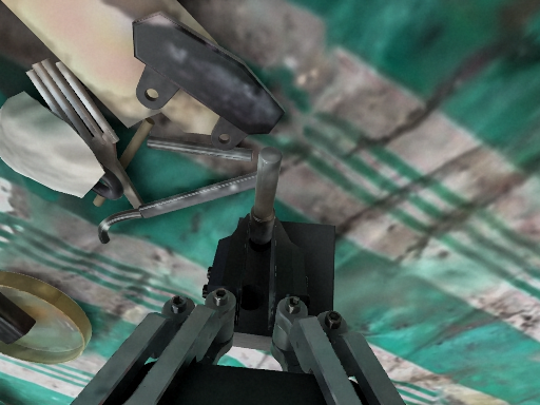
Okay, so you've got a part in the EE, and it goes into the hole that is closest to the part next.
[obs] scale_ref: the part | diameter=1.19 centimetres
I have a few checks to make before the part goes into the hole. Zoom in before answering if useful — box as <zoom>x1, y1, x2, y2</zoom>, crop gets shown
<zoom>200, 160, 310, 270</zoom>
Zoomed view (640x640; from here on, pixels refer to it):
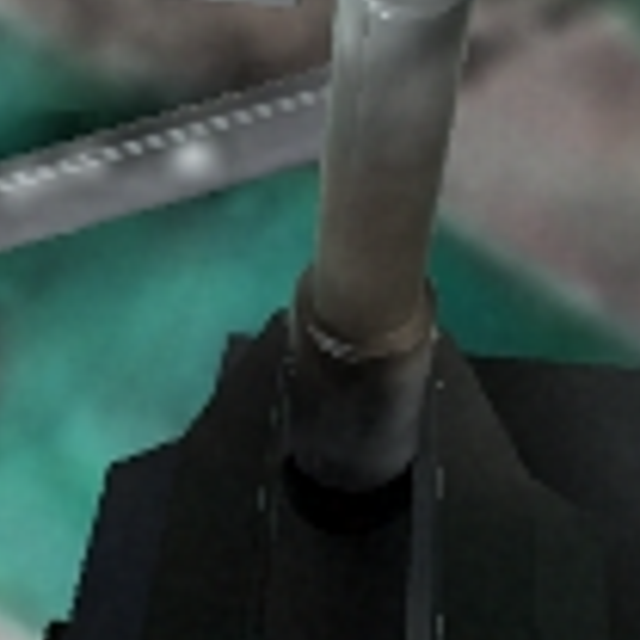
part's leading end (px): (352, 437)
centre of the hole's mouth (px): (352, 471)
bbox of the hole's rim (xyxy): [281, 410, 425, 535]
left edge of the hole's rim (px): (281, 484)
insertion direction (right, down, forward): [0.06, 0.59, 0.80]
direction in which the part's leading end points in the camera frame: [-0.07, 0.58, 0.81]
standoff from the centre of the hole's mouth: 2 mm
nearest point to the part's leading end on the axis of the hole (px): (350, 459)
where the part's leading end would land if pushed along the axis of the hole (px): (354, 450)

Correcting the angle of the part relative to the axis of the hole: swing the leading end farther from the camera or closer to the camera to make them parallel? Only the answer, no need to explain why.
closer

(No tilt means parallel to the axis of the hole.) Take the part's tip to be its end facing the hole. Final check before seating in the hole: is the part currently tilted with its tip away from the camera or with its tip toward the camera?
It is tilted with its tip 2° away from the camera.

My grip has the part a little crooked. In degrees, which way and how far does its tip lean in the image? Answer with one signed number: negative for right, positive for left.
7°

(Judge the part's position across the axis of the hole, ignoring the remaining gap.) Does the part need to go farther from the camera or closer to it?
Closer to the camera, by 2 mm.

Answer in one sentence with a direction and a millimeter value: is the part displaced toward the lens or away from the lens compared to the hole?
It is displaced 2 mm away from the lens.
